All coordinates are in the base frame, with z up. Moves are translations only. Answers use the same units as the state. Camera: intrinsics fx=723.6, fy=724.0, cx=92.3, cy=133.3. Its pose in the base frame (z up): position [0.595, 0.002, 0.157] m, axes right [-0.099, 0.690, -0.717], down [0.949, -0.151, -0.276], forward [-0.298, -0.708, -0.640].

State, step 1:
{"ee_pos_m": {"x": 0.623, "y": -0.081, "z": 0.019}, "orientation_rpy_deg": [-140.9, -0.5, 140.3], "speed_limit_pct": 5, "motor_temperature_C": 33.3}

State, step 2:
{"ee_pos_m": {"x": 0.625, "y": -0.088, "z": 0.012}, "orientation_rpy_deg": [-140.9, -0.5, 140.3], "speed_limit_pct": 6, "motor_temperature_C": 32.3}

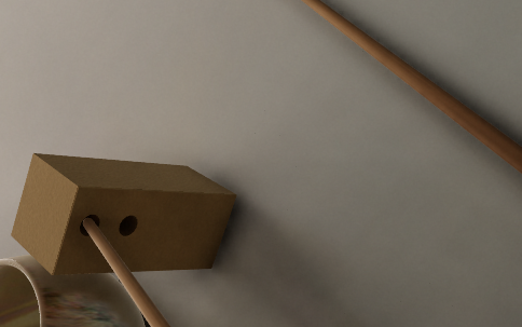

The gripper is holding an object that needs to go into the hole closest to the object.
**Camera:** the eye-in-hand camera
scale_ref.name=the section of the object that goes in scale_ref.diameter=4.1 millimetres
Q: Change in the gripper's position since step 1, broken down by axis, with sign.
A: {"x": 0.002, "y": -0.007, "z": -0.007}
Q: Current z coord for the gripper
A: 0.012 m
